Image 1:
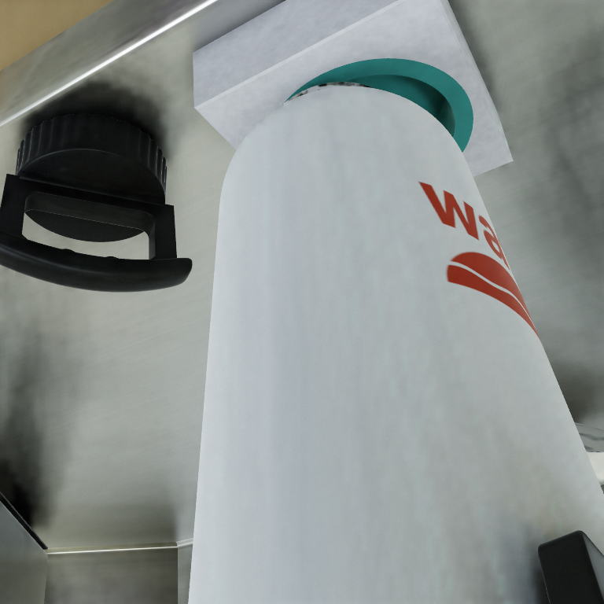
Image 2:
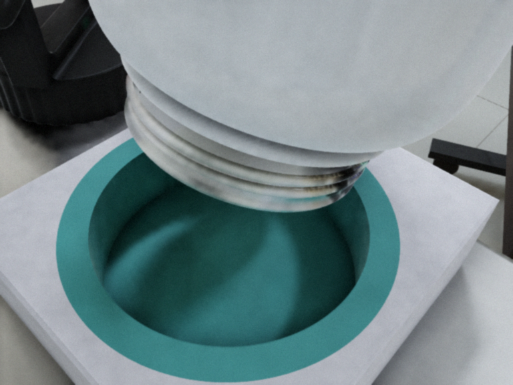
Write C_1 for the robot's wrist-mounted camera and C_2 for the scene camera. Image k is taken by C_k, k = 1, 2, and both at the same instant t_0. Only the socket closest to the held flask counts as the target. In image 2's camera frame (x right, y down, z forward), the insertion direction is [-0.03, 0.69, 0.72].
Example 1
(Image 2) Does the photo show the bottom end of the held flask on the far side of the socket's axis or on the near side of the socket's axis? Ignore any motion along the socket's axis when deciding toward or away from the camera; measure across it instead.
far side
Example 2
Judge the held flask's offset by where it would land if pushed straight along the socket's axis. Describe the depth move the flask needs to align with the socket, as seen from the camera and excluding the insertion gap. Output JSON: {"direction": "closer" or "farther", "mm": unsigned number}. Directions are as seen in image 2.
{"direction": "closer", "mm": 18}
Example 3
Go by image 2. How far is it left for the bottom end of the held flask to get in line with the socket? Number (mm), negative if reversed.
+3
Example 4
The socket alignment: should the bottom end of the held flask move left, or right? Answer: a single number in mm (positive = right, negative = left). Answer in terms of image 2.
-3
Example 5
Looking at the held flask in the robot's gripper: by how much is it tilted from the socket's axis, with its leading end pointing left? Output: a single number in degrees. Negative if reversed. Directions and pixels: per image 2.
+16
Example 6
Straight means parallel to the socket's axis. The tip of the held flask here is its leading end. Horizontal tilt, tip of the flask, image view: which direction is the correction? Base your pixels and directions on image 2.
Right
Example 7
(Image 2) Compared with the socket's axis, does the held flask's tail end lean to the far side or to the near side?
far side
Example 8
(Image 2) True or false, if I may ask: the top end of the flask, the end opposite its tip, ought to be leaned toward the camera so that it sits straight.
True
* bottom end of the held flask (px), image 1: (337, 155)
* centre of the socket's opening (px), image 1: (369, 141)
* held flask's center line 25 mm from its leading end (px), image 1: (342, 189)
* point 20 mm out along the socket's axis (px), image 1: (376, 178)
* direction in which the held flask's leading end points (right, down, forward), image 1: [-0.04, -0.67, 0.74]
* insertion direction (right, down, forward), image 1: [-0.10, -0.86, 0.50]
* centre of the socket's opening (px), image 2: (231, 216)
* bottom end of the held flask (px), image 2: (244, 133)
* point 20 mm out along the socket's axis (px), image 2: (230, 160)
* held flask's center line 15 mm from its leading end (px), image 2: (262, 83)
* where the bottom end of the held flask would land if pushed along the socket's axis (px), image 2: (244, 170)
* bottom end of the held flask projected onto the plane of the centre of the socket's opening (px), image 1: (333, 130)
